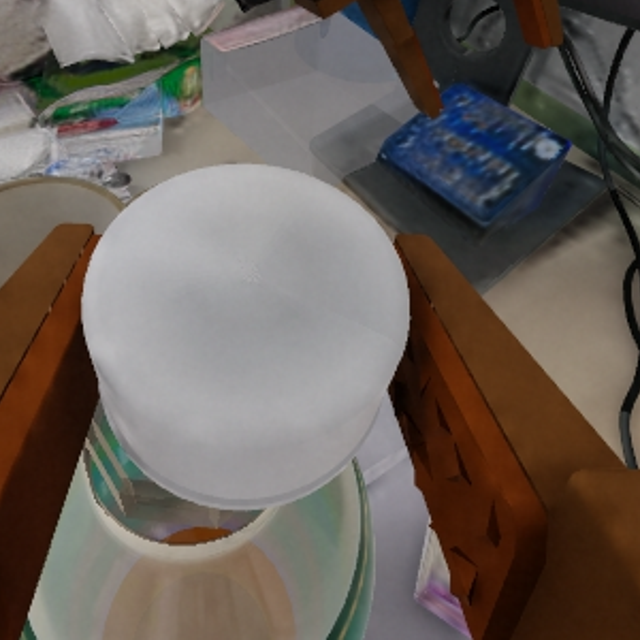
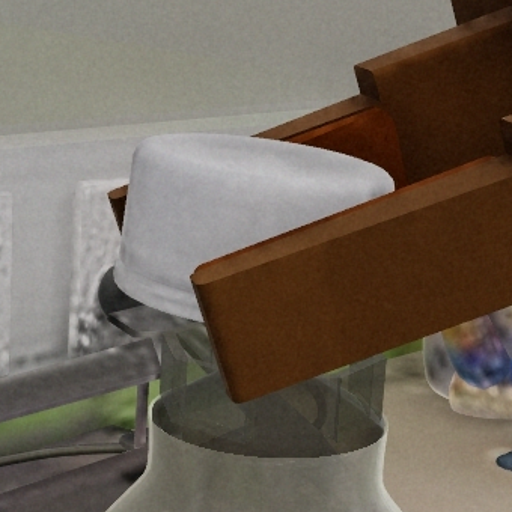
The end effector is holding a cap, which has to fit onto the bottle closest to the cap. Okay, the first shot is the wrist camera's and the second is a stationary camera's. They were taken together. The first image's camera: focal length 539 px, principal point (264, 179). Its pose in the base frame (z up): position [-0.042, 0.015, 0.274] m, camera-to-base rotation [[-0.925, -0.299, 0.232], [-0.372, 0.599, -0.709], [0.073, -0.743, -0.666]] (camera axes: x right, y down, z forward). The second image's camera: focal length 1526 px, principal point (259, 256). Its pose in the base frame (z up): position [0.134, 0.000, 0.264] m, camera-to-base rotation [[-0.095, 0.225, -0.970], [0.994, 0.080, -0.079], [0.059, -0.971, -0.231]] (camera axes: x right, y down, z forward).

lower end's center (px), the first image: (243, 353)
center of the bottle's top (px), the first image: (191, 384)
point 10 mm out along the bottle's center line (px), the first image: (189, 336)
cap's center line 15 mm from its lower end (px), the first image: (248, 277)
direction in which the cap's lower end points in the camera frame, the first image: [-0.06, 0.69, 0.72]
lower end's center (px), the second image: (246, 295)
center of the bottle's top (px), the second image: (273, 345)
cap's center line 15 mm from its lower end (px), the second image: (264, 165)
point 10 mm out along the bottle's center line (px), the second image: (278, 257)
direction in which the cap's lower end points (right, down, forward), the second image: [-0.13, 0.97, 0.22]
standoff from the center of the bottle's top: 4 mm
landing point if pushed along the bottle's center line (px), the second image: (244, 331)
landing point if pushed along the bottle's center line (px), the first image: (241, 373)
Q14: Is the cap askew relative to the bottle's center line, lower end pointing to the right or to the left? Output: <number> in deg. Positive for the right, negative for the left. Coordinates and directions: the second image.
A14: -4.3
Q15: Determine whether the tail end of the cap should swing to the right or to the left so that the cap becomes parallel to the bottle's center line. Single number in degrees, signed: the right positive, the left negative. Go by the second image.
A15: -4.3
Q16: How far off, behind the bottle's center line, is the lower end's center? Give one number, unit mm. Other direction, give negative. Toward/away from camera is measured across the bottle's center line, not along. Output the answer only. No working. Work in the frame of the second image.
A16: 5
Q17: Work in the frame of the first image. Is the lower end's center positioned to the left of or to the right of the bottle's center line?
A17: right
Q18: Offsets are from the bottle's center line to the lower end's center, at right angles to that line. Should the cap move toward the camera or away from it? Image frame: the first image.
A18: toward
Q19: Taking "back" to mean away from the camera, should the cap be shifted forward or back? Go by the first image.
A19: forward
